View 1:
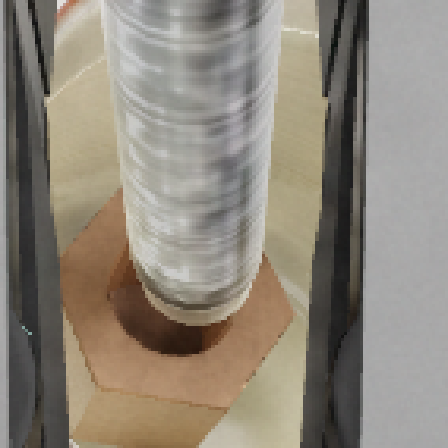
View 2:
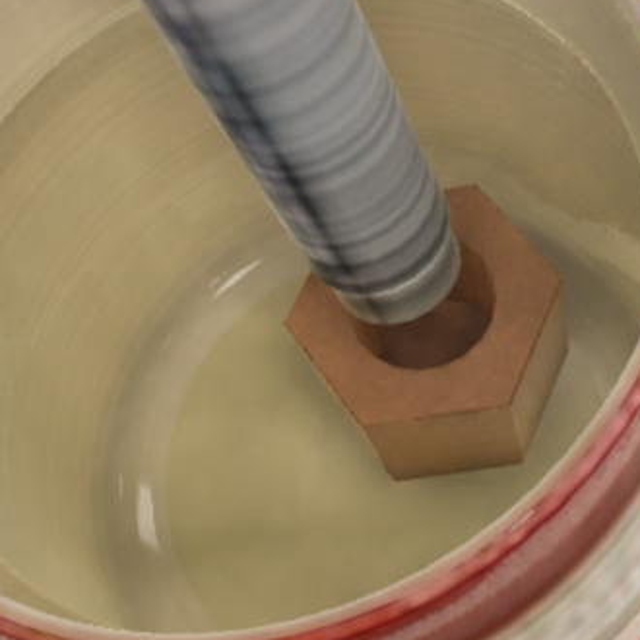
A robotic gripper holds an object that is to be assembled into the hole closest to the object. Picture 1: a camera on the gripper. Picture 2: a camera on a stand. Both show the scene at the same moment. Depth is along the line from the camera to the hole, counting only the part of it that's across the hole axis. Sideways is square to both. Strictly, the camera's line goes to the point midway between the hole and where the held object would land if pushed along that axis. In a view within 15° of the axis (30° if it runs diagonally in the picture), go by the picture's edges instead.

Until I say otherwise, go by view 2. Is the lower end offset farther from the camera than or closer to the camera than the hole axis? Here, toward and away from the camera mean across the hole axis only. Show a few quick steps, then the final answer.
View 2: lower end at (402, 277), hole at (421, 299)
View 1: lower end at (196, 275), hole at (173, 291)
Let g be the gap along the axis, d the offset away from view 2's camera, and s the offset to the right in view 2
s ≈ -1.3 mm
In view 2 it looks 3.3 mm out along the axis: 0.43 g + 0.9 d + 0.01 s = 3.3
In view 1 it looks 1.7 mm across the axis (right is positive): -1.0 d - 0.07 s = 1.7
Solving: g = 11.1 mm, d = -1.6 mm
Answer: Closer
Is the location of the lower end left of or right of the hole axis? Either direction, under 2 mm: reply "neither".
neither
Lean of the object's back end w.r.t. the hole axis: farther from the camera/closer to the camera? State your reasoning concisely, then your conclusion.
Lower end at (402, 277)
30 mm back along its center line: (314, 115)
If it were straight, that would be at (355, 150)
The difference has a component of 51.6 px farther from the camera
At about 8.17 px/mm, that's 51.6 / 8.17 = 6.3 mm
Its back end leans asin(6.3 / 30) = 12° that way, so its lower end points closer to the camera
Answer: Farther
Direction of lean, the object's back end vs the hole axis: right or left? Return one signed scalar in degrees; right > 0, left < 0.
-5
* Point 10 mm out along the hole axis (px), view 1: (188, 265)
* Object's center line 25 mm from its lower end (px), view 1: (195, 198)
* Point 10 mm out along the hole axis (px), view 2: (409, 267)
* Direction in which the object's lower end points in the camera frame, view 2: [0.31, 0.56, 0.77]
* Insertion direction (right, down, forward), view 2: [0.17, 0.43, 0.89]
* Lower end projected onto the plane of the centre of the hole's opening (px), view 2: (415, 313)
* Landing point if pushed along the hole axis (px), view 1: (179, 303)
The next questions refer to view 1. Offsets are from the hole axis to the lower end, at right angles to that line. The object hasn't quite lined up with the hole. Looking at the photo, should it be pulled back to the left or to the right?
It should be pulled back to the left.
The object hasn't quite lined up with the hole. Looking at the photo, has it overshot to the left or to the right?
It has overshot to the right.
